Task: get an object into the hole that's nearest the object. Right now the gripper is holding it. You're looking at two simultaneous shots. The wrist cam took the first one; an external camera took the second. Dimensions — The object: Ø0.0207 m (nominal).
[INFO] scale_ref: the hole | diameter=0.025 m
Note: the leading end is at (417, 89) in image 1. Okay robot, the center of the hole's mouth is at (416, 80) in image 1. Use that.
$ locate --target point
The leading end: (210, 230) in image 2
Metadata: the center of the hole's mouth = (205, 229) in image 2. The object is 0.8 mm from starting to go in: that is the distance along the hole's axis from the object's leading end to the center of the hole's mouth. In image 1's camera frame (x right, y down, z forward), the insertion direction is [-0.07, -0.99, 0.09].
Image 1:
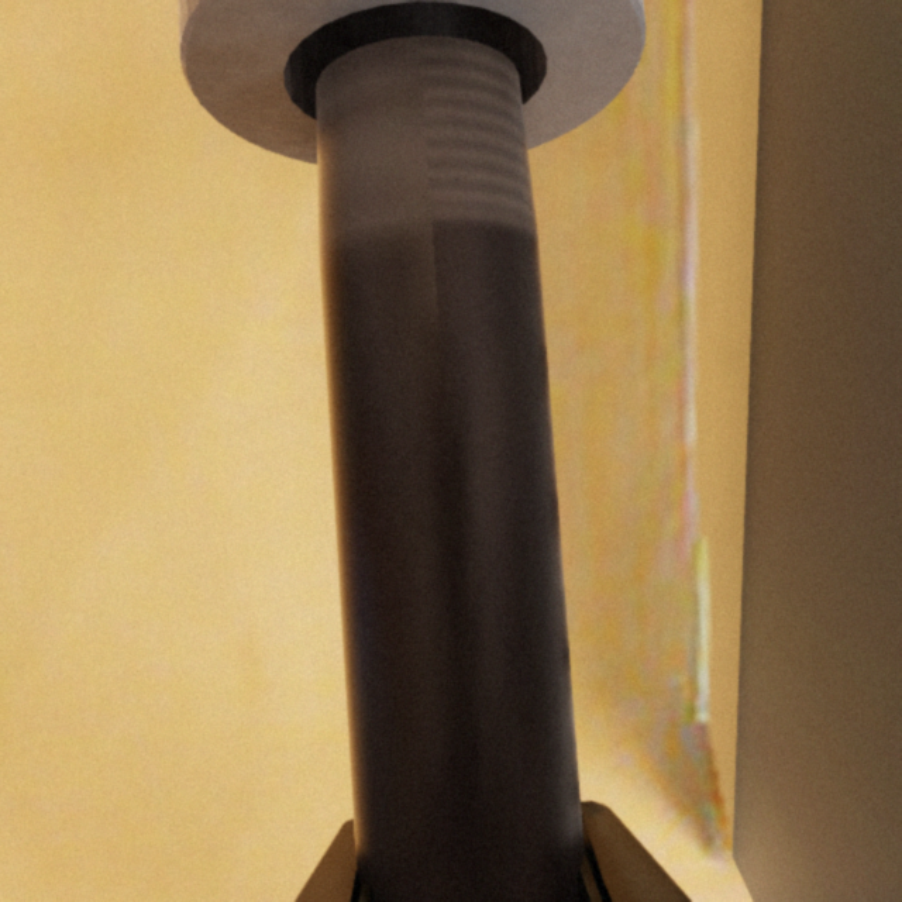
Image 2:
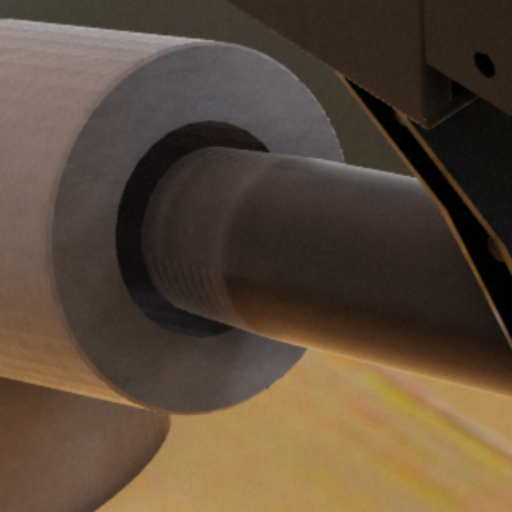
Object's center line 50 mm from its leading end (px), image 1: (453, 614)
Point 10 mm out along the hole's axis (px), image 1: (423, 181)
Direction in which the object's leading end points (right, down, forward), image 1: [-0.07, -1.00, 0.05]
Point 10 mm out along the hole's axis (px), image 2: (256, 238)
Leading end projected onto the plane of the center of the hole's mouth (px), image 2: (205, 229)
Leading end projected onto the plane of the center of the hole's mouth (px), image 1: (417, 80)

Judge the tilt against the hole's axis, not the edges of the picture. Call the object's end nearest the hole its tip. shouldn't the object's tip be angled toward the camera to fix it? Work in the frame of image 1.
no

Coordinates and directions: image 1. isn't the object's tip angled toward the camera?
yes

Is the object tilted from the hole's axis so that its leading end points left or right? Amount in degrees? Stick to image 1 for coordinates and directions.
0°
